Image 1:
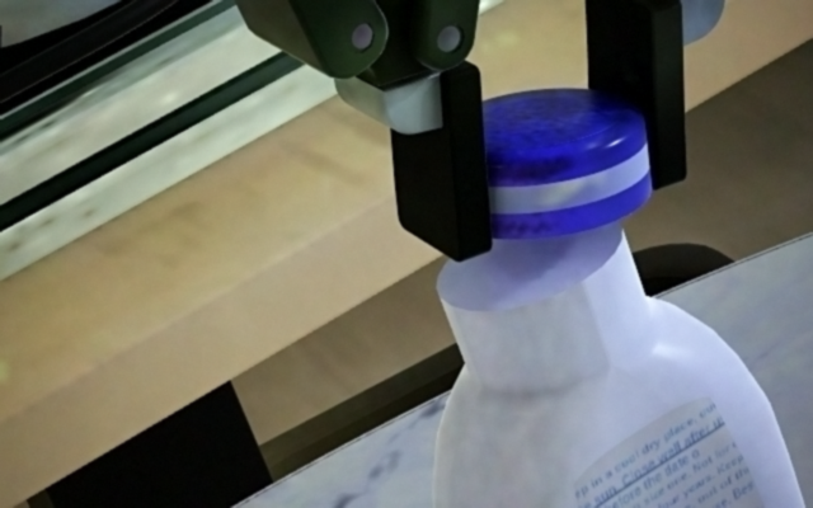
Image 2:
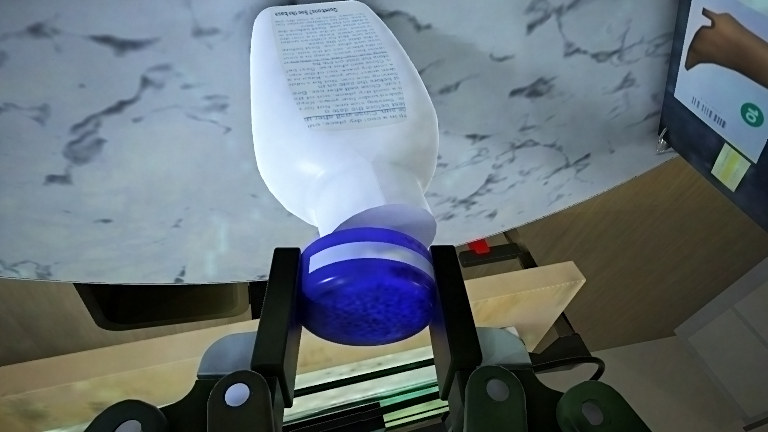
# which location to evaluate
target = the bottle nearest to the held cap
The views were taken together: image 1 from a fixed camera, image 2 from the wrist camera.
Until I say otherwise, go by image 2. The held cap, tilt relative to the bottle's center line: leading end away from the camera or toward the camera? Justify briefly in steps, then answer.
Leading end at [365, 269]
10 mm back along its center line: [366, 298]
If it were straight, that would be at [374, 298]
The difference has a component of 1.2 px toward the camera
At about 1.72 px/mm, that's 1.2 / 1.72 = 0.7 mm
Its rear end leans asin(0.7 / 10) = 4° that way, so its leading end points away from the camera
=> Away
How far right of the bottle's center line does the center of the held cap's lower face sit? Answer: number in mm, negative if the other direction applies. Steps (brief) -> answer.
Leading end at [365, 269], bottle at [381, 244]
Gap along the axis ≈ 8.2 mm
Pushed straight on, it lands at [359, 248]
Its miss has a component of 22.4 px left
Scale that way ≈ 3.21 px/mm
Offset = 22.4 / 3.21 = 7.0 mm
=> -7.0
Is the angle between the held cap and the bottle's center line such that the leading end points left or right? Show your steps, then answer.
Leading end at [365, 269]
10 mm back along its center line: [366, 298]
If it were straight, that would be at [374, 298]
The difference has a component of 7.6 px left
At about 3.56 px/mm, that's 7.6 / 3.56 = 2.1 mm
Its rear end leans asin(2.1 / 10) = 12° that way, so its leading end points right
=> Right
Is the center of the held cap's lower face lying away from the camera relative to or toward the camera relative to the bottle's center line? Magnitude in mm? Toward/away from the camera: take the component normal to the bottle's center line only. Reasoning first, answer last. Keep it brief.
Image 2: leading end at [365, 269], bottle at [381, 244]
Image 1: leading end at [544, 201], bottle at [528, 257]
Let g be the gap along the axis, d the offset away from image 2's camera, and s the offset to the right in image 2
s ≈ -7.0 mm
In image 2 it looks 5.7 mm out along the axis: 0.82 g + 0.57 d + 0.02 s = 5.7
In image 1 it looks 6.4 mm across the axis (right is positive): -0.62 d - 0.79 s = 6.4
Solving: g = 8.1 mm, d = -1.4 mm
=> Toward, 1.4 mm
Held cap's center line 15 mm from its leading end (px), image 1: [535, 124]
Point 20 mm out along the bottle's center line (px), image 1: [494, 164]
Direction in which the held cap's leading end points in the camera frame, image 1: [0.13, 0.93, 0.36]
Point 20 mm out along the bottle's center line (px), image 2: [400, 298]
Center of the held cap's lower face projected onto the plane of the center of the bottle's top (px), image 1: [558, 238]
